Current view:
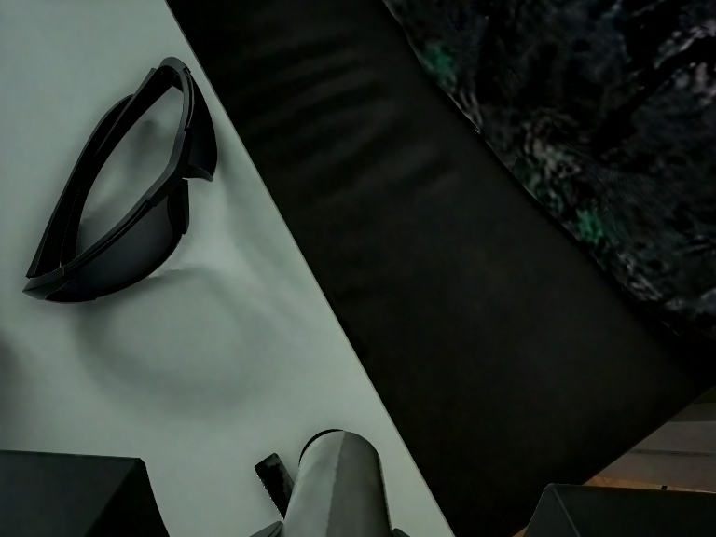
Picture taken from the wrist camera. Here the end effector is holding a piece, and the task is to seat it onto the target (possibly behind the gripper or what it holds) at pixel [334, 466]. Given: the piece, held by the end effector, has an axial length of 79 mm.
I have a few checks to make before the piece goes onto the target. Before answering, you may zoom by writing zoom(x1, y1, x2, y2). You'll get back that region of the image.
zoom(250, 327, 460, 537)
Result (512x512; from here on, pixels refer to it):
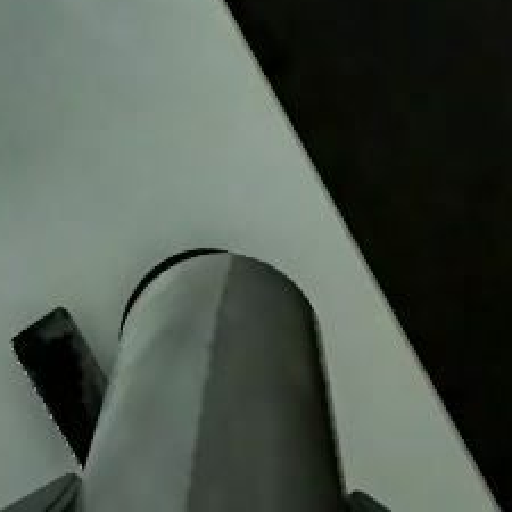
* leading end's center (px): (222, 356)
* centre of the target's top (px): (205, 338)
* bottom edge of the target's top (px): (204, 433)
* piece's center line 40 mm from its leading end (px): (214, 492)
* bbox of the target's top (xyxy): [120, 249, 287, 431]
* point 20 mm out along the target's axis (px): (224, 345)
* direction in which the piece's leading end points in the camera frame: [-0.01, 0.01, 1.00]
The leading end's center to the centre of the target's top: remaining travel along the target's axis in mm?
Hard to tell when looking along the axis: roughly 24 to 49 mm. A side view would help.
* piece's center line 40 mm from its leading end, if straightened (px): (279, 381)
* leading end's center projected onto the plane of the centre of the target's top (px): (180, 338)
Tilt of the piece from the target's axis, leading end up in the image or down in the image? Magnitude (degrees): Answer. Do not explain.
up, 18.3°
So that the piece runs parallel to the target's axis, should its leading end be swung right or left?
left
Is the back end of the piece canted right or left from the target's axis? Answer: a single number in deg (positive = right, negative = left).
-10.9
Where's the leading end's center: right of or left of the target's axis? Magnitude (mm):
left, 4.8 mm
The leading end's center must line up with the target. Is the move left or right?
right
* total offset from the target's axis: 4.8 mm
